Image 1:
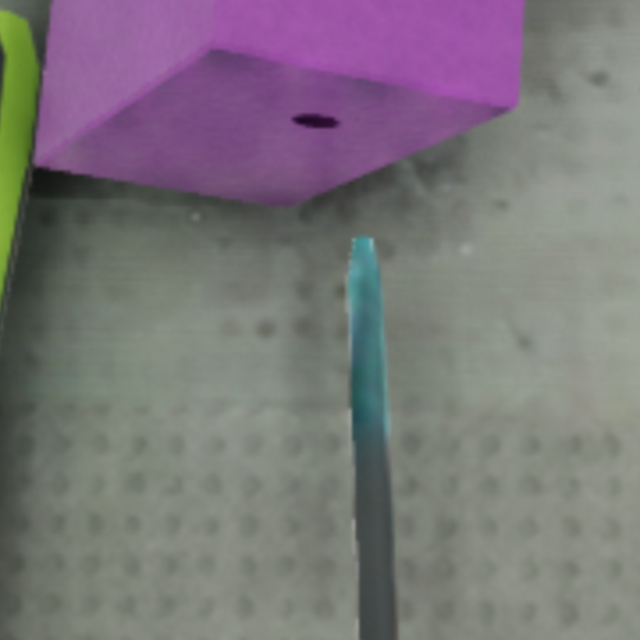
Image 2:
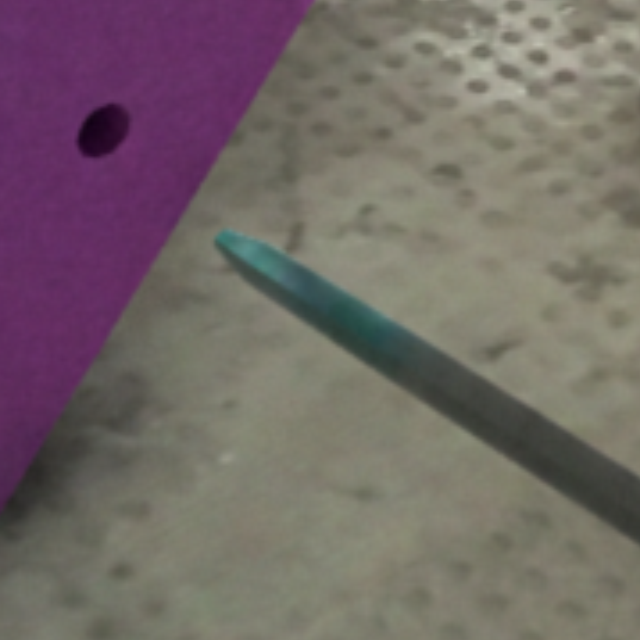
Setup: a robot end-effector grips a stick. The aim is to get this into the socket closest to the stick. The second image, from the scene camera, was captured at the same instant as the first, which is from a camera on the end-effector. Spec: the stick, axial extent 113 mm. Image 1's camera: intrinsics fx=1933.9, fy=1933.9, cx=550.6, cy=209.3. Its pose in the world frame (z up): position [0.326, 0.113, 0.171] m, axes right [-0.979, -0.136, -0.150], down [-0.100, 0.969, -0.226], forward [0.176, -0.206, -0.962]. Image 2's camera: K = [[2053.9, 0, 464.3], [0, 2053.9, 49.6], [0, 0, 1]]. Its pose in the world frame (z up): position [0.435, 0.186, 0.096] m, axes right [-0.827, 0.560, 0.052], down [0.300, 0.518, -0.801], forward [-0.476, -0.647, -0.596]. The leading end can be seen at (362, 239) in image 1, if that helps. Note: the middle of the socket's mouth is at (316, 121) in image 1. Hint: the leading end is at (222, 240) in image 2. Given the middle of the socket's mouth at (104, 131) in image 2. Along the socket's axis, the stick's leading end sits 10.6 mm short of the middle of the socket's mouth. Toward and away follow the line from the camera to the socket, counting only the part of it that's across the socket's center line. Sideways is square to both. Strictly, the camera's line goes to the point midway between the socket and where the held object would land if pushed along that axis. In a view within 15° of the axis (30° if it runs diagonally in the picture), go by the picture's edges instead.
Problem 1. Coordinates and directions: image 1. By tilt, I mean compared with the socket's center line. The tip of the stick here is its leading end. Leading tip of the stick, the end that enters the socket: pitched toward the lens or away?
Away

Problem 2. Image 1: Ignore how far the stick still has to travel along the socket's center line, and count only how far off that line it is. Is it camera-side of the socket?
No.

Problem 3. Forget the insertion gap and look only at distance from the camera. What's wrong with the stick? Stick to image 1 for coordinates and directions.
Too far from the camera.
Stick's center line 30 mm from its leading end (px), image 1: (374, 538)
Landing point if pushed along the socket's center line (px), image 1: (370, 137)

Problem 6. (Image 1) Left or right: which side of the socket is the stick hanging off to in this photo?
right
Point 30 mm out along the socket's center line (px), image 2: (327, 350)

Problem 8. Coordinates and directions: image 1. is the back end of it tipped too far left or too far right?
right

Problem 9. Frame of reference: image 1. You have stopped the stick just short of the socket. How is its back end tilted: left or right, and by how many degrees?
Right, 6°
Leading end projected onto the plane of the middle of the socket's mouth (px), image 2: (150, 169)
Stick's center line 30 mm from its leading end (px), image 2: (504, 422)
